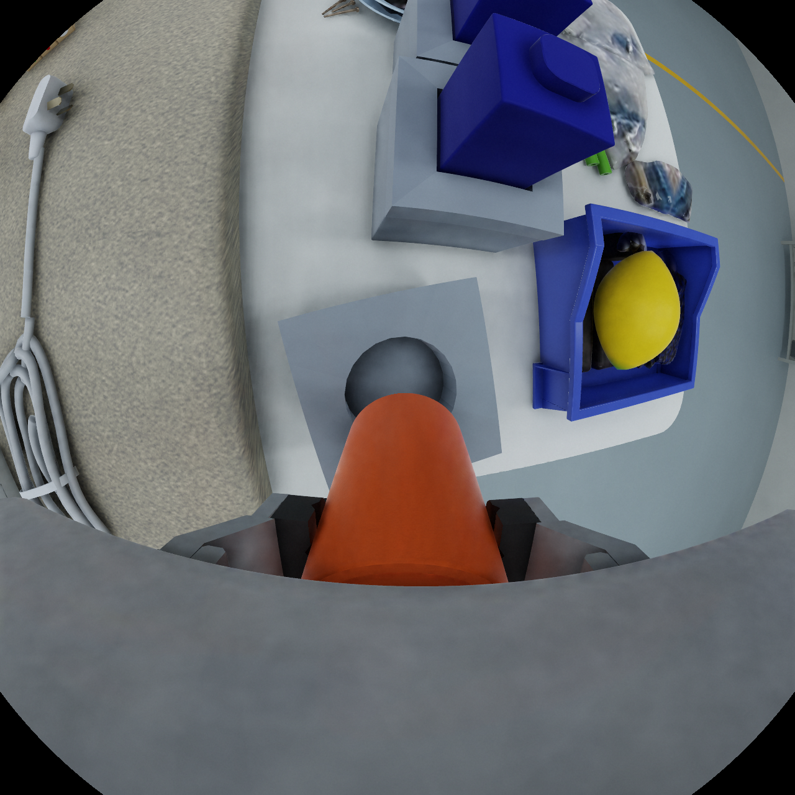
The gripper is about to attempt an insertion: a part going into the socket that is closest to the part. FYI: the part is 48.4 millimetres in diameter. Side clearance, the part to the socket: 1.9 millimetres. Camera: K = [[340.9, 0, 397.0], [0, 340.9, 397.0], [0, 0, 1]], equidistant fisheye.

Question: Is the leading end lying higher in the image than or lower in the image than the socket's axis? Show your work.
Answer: Leading end at (405, 446), socket at (402, 394)
Gap along the axis ≈ 18.2 mm
Pushed straight in, it lands at (397, 431)
Its miss has a component of 37.0 px toward the bottom of the picture
Scale that way ≈ 2.06 px/mm
Offset = 37.0 / 2.06 = 18.0 mm
Final answer: Lower
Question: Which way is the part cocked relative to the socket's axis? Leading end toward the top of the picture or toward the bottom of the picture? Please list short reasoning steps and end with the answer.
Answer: Leading end at (405, 446)
50 mm back along its center line: (404, 525)
If it were straight, that would be at (440, 511)
The difference has a component of 11.9 px toward the bottom of the picture
At about 2.73 px/mm, that's 11.9 / 2.73 = 4.4 mm
Its rear end leans asin(4.4 / 50) = 5° that way, so its leading end points toward the top of the picture
Final answer: Up
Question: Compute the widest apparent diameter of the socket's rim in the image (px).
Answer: 114 px
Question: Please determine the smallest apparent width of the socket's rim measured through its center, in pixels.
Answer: 107 px
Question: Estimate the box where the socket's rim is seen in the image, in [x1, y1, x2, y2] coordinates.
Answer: [345, 336, 456, 447]
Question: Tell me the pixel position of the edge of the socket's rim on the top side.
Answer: (402, 336)
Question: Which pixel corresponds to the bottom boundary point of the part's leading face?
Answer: (404, 492)
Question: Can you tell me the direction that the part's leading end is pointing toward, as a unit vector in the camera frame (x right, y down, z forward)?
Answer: [0.02, -0.34, 0.94]
